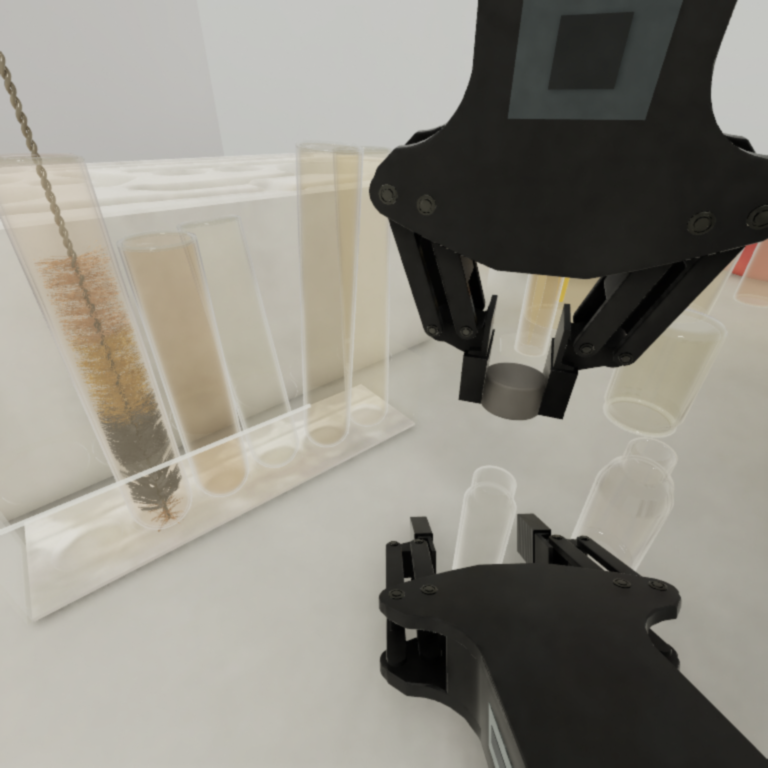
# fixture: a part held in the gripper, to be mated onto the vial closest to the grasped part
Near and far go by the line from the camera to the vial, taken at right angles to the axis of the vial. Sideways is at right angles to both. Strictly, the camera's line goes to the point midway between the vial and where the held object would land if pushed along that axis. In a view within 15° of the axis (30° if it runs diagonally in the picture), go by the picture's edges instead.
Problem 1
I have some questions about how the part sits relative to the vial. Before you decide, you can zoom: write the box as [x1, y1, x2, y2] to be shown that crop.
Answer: [400, 350, 600, 550]
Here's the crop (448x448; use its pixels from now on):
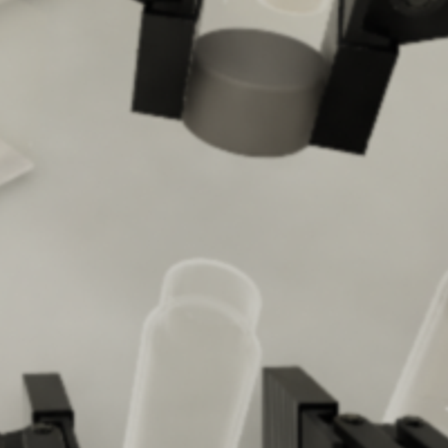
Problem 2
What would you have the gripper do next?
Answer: Tilt the part's top 5 degrees nearer to the camera, pivoting on its lower end. Move the part 6 mm nearer to the camera. Then push it straight on.
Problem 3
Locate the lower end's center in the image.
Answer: (245, 124)
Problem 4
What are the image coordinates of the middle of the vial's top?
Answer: (212, 286)
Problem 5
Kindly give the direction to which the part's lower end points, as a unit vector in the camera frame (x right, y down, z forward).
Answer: [-0.04, 0.88, 0.47]
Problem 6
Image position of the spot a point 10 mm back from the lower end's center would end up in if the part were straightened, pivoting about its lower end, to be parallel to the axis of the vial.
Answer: (256, 70)
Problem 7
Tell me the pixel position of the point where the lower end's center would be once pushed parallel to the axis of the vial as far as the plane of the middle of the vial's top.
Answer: (216, 263)
